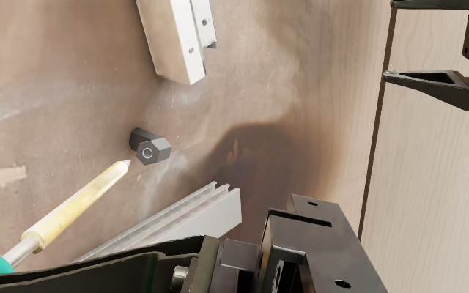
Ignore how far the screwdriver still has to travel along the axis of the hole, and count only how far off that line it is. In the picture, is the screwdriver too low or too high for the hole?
It's too low in the picture.

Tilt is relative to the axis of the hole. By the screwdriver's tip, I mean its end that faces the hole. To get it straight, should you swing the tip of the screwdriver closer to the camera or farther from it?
closer

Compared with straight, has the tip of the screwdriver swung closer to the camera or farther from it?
farther

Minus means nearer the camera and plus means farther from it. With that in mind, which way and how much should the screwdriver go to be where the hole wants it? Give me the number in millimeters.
-2.2 mm

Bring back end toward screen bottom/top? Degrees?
Toward screen top, 6°

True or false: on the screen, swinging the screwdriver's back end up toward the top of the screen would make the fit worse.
False

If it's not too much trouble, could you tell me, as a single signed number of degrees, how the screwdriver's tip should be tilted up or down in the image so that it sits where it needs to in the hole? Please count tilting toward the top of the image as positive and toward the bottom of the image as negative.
-6°
